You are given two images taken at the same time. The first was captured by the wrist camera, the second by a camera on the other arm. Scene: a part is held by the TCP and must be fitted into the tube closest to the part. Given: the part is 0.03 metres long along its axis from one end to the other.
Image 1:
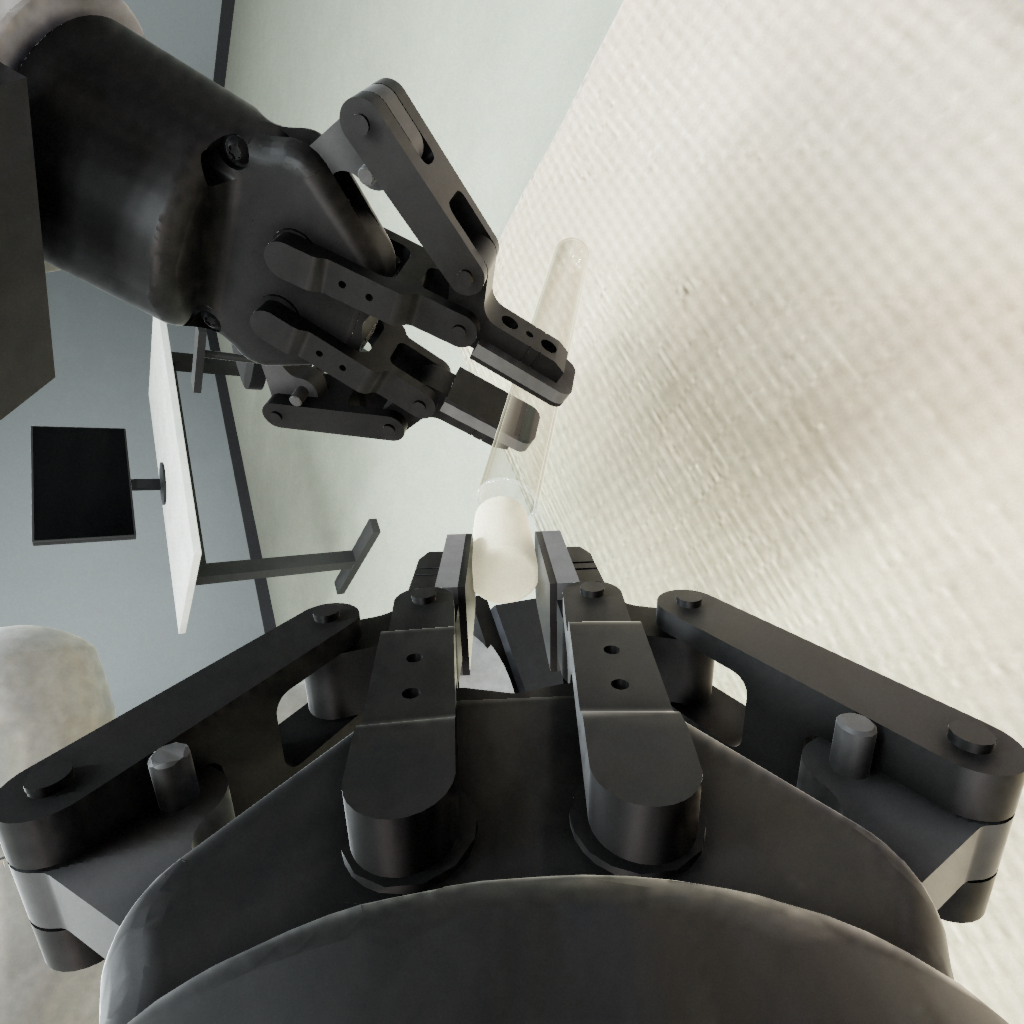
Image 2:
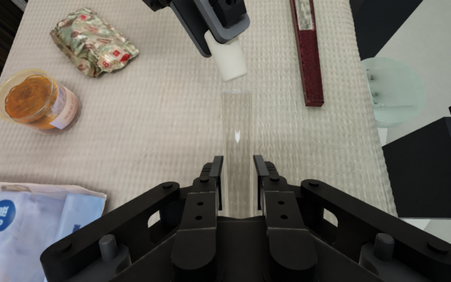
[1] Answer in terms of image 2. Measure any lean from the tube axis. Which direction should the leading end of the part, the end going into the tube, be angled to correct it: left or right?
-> left
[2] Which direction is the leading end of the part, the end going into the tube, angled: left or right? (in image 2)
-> right
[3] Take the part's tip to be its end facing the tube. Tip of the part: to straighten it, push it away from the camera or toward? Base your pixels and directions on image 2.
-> Away
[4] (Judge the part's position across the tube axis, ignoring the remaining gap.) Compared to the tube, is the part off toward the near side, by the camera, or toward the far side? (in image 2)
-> Toward the near side, 0.7 mm.
